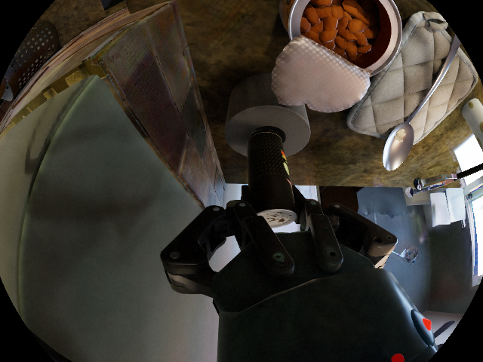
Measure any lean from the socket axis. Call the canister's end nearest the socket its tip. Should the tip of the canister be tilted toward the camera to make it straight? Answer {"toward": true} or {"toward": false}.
{"toward": true}

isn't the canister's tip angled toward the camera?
no

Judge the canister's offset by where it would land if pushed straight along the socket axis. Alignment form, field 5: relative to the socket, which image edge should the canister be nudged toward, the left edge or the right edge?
Right edge

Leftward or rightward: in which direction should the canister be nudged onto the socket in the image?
Rightward

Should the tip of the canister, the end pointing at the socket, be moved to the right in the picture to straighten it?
Yes

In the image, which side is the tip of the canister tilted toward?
Left
